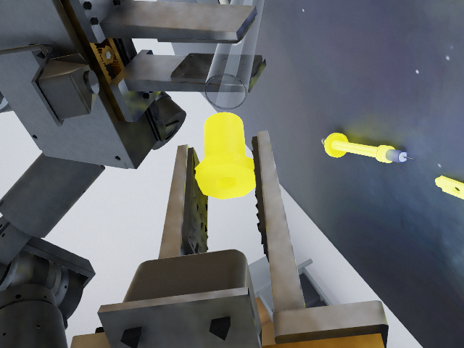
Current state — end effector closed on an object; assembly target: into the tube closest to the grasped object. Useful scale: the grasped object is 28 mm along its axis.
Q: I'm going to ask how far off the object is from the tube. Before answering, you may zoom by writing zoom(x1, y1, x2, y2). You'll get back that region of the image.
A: zoom(100, 50, 290, 240)
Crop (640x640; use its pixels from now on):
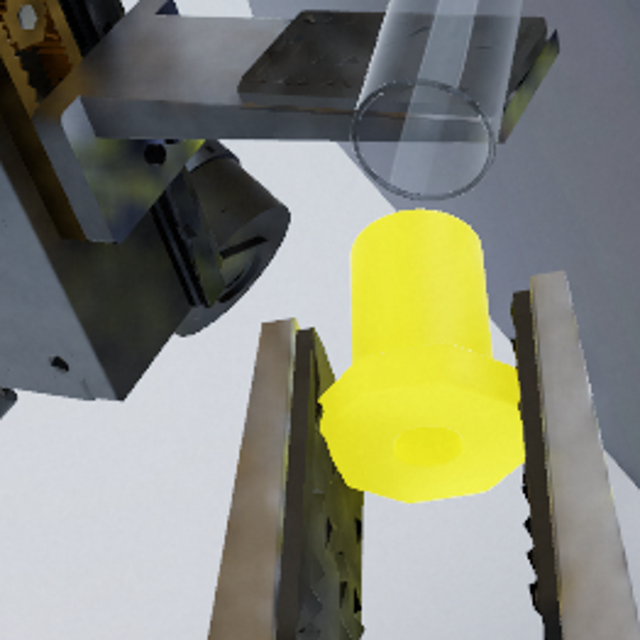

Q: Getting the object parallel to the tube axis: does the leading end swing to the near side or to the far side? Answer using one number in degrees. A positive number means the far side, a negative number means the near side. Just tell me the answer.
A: 7

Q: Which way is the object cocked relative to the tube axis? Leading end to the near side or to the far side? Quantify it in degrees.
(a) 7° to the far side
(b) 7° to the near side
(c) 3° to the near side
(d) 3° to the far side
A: b

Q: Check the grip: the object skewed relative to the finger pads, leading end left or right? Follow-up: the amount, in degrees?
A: 0°

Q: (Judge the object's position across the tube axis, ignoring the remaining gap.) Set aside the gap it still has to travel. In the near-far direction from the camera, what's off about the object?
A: It's too far from the camera.

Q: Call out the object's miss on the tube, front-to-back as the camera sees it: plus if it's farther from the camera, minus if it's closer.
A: +2.8 mm

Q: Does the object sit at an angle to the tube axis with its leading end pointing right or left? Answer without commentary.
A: Left
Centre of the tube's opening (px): [422, 143]
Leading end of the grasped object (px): [416, 252]
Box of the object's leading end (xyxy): [350, 207, 481, 293]
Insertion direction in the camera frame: [0.13, -0.71, 0.69]
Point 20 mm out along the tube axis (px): [398, 241]
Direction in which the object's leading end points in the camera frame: [-0.06, -0.82, 0.57]
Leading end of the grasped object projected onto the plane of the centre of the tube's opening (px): [436, 165]
